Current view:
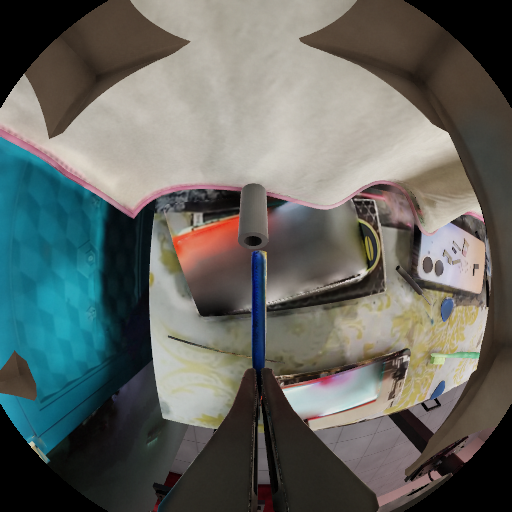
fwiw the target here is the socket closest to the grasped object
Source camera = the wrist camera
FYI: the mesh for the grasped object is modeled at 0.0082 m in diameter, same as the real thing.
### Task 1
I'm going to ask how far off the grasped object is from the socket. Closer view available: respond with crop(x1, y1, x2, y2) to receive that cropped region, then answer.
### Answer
crop(200, 210, 310, 320)
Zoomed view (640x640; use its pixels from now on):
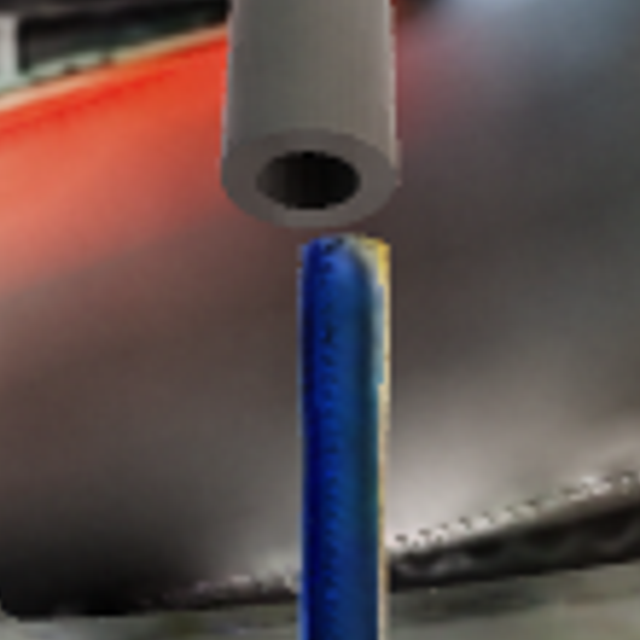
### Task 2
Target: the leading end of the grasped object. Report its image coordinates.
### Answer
[343, 250]
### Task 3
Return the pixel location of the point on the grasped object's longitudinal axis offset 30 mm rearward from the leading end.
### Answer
[342, 579]
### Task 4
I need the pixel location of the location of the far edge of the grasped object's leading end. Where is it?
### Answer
[343, 265]
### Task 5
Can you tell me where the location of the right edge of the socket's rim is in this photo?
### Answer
[360, 182]
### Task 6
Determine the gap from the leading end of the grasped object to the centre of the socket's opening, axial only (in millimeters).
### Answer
7.8 mm
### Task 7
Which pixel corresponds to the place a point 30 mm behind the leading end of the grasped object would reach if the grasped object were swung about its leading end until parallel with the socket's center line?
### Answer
[345, 567]
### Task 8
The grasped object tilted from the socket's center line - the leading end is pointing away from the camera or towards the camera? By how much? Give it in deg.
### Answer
towards, 11°
